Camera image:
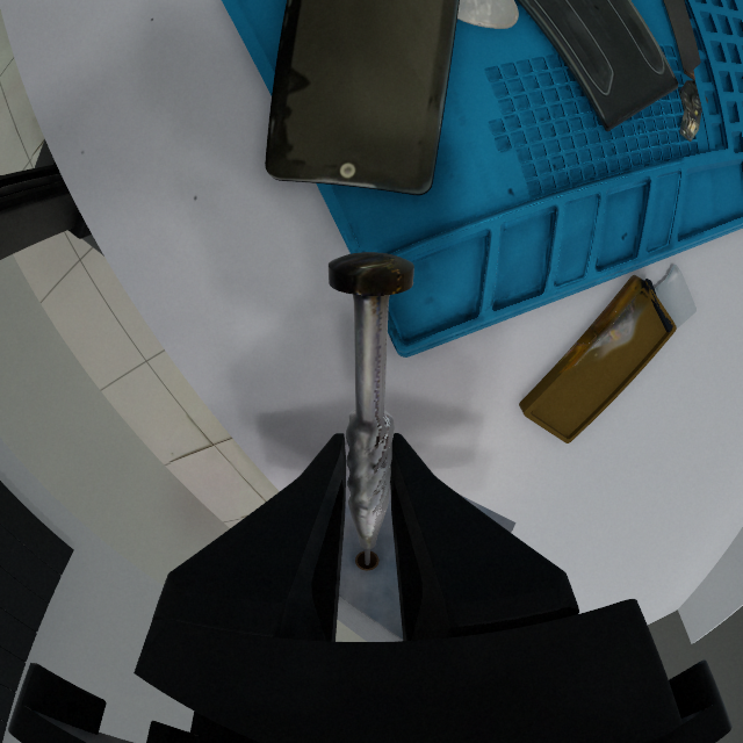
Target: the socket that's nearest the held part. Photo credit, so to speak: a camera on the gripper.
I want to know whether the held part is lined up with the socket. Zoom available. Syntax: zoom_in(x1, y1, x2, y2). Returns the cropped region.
zoom_in(300, 490, 420, 610)
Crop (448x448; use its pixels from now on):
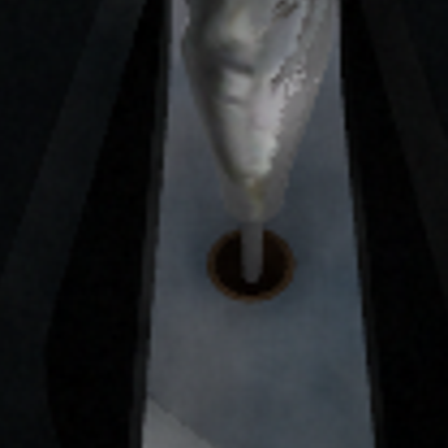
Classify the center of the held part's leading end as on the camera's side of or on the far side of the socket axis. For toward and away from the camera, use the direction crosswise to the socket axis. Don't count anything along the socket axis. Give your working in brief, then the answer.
Leading end at (252, 275), socket at (251, 264)
Gap along the axis ≈ 0.7 mm
Pushed straight in, it lands at (252, 277)
Its miss has a component of 13.2 px towards the camera
Scale that way ≈ 7.18 px/mm
Offset = 13.2 / 7.18 = 1.8 mm
Answer: camera's side
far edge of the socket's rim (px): (251, 233)
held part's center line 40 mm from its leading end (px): (253, 81)
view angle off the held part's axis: 28 degrees
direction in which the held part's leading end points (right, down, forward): [-0.01, 0.85, 0.53]
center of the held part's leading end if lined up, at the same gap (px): (251, 261)
